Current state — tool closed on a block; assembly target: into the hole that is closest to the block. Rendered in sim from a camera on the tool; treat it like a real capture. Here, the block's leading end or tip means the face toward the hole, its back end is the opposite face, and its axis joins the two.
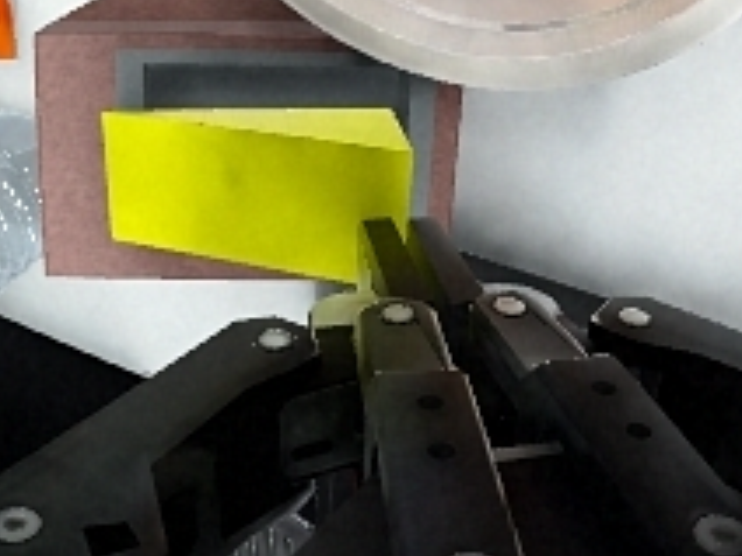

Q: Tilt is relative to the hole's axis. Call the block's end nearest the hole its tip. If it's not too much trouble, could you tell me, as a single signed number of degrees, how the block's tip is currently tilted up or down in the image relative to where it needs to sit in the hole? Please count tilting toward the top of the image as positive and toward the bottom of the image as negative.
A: +5°
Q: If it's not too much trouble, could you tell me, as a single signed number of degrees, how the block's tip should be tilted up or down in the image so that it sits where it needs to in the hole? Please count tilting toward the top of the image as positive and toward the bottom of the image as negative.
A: -5°
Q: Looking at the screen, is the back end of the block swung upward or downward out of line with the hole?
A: downward
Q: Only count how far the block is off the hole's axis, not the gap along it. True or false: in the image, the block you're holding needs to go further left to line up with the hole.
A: False
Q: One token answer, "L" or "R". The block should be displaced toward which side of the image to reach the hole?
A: R
